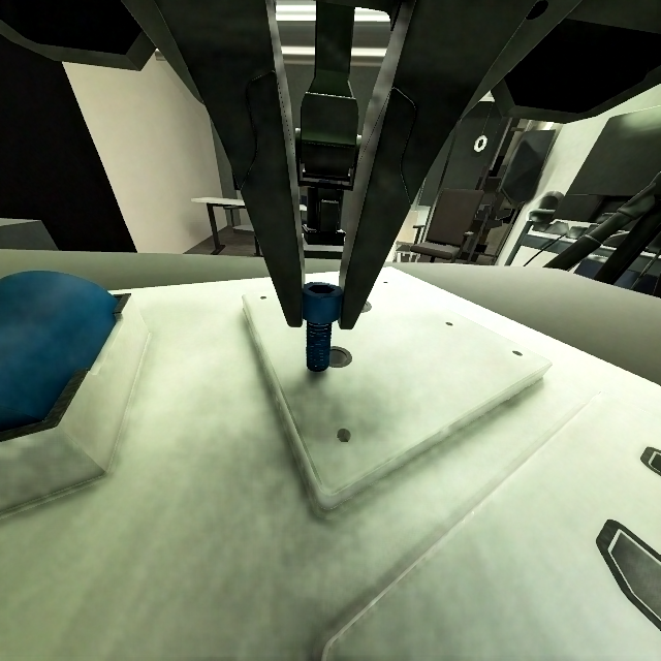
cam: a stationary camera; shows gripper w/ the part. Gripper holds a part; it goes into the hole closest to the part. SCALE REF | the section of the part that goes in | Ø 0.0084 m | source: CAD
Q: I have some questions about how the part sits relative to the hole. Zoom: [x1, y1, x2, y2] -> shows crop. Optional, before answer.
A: [250, 260, 400, 410]
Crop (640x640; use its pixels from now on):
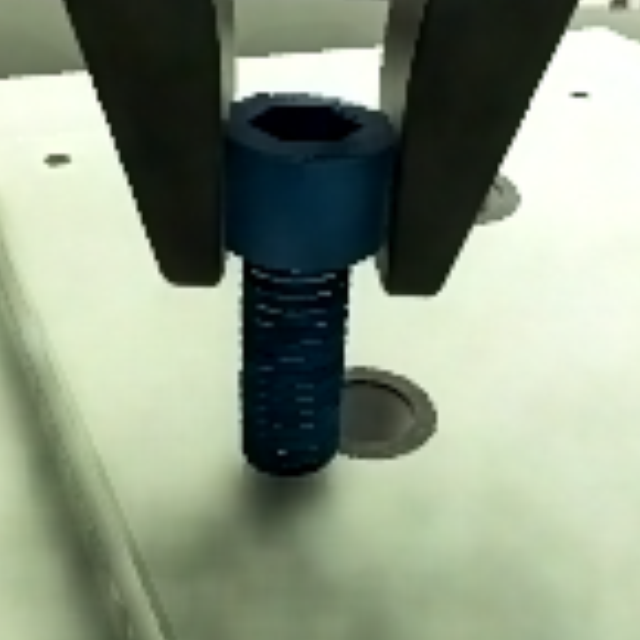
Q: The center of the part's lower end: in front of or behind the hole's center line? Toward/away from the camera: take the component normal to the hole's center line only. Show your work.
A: Lower end at (289, 447), hole at (366, 409)
Gap along the axis ≈ 0.7 mm
Pushed straight in, it lands at (289, 453)
Its miss has a component of 50.5 px toward the viewer
Scale that way ≈ 7.55 px/mm
Offset = 50.5 / 7.55 = 6.7 mm
=> In front
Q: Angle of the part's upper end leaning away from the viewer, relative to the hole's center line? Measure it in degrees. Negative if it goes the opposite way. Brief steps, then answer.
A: Lower end at (289, 447)
20 mm back along its center line: (302, 239)
If it were straight, that would be at (302, 241)
The difference has a component of 2.1 px away from the viewer
At about 6.77 px/mm, that's 2.1 / 6.77 = 0.3 mm
Its upper end leans asin(0.3 / 20) = 1° that way, so its lower end points toward the viewer
=> 1
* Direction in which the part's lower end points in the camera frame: [-0.08, 0.85, 0.53]
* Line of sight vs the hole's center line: 50 degrees
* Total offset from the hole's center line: 9.3 mm
